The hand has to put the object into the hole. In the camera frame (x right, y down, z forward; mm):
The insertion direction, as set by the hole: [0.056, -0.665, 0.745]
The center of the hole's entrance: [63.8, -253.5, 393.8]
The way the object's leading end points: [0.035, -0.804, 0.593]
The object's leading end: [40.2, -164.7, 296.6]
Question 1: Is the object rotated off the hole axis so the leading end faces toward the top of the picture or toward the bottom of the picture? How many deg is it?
Up, 12°
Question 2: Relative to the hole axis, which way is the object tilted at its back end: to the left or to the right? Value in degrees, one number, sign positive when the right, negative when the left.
1
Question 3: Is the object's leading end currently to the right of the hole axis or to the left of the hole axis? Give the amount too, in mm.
Left, 16 mm
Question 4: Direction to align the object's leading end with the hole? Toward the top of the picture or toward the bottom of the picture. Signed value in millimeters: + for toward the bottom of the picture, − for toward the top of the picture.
-2
